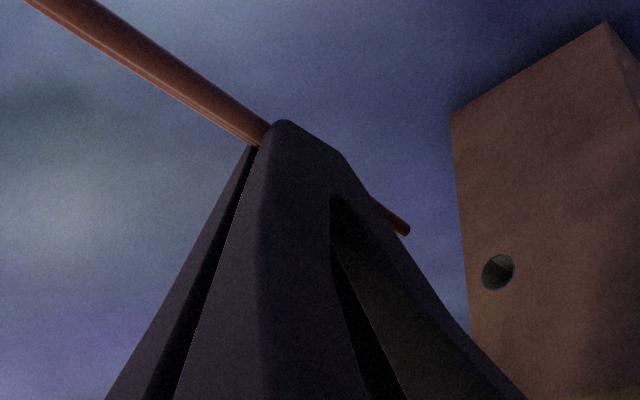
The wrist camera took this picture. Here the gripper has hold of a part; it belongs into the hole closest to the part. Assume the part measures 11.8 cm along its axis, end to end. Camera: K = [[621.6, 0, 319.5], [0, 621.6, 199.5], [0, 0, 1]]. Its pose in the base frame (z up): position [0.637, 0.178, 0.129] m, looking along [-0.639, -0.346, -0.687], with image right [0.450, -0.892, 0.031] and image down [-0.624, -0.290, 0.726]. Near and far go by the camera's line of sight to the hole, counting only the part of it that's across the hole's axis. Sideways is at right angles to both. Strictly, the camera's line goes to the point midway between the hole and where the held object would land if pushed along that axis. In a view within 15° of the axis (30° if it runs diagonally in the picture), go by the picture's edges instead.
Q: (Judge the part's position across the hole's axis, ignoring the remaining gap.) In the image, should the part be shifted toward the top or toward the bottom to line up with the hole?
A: Toward the top

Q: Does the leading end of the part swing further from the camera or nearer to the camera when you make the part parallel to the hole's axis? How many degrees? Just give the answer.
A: nearer, 3.2°

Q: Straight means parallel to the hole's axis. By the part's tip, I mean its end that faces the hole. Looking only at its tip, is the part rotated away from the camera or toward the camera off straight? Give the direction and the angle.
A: Away from the camera, 3.2°

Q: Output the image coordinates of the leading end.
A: [404, 230]

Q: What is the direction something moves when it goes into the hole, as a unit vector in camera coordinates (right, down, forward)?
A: [0.72, 0.46, 0.52]

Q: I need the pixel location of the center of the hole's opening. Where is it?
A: [497, 272]

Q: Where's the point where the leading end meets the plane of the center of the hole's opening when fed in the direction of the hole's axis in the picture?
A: [486, 286]

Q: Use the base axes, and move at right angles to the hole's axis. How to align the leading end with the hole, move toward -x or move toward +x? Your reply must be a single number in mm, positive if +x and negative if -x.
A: 3

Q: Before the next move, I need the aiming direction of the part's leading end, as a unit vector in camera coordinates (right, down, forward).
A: [0.69, 0.44, 0.57]

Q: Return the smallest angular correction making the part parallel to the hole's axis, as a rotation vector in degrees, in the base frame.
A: [-3, 1, 1]

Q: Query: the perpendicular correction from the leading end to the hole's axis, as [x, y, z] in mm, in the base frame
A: [3.0, -1.0, -1.9]

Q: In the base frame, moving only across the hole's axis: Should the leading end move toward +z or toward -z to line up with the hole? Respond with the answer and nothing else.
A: -z

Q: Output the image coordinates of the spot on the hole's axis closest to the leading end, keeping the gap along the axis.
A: [416, 214]

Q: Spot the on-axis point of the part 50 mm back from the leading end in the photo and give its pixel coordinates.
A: [181, 81]

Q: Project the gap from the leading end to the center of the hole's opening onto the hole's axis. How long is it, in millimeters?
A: 26 mm

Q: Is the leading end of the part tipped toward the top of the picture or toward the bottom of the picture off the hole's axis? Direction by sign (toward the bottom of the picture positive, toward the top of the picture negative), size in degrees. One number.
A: -0.3
